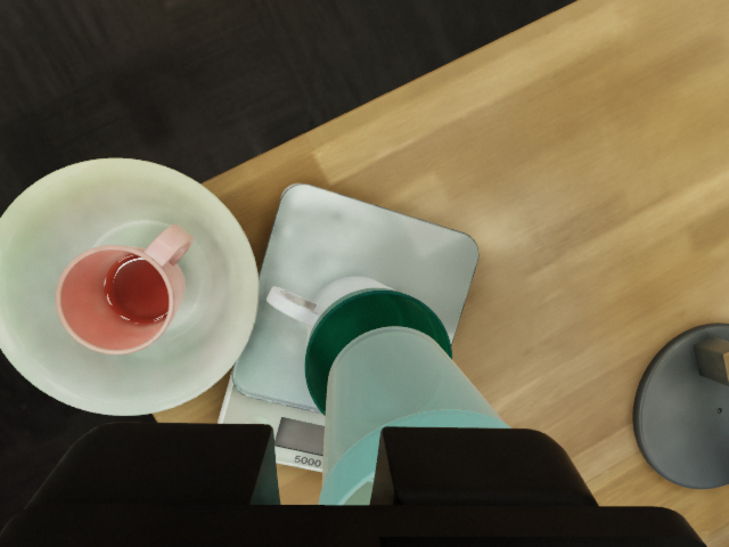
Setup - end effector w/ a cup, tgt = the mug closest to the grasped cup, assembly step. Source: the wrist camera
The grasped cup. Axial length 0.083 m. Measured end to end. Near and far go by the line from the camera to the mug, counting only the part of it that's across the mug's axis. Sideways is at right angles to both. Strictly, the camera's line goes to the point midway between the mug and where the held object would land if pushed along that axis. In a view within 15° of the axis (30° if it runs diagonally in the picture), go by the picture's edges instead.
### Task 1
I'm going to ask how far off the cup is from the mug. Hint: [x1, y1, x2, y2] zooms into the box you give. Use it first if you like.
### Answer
[270, 200, 520, 450]
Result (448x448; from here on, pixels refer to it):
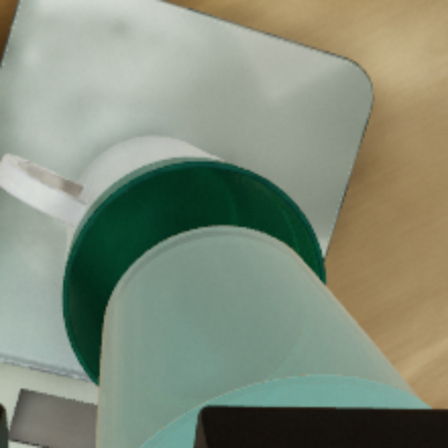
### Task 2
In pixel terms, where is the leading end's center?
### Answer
(210, 318)
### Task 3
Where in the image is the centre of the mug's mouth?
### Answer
(197, 295)
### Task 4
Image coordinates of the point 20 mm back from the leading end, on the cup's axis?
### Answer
(228, 368)
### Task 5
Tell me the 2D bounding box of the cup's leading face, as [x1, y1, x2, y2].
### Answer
[103, 223, 314, 404]
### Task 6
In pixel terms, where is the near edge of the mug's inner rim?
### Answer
(132, 186)
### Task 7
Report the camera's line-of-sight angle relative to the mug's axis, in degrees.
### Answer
20 deg
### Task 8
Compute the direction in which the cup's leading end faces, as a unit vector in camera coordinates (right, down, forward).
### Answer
[-0.16, -0.38, 0.91]
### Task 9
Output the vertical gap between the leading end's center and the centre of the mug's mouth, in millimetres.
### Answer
18.9 mm
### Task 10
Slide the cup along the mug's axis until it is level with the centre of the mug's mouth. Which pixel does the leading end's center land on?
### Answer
(197, 295)
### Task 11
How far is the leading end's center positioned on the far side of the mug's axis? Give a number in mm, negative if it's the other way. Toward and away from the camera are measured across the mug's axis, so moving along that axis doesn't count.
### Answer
0.1
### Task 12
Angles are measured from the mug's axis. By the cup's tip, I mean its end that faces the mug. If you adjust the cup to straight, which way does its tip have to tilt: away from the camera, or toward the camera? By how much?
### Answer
Away from the camera, 15 degrees
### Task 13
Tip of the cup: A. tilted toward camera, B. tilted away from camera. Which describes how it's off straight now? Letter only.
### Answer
A
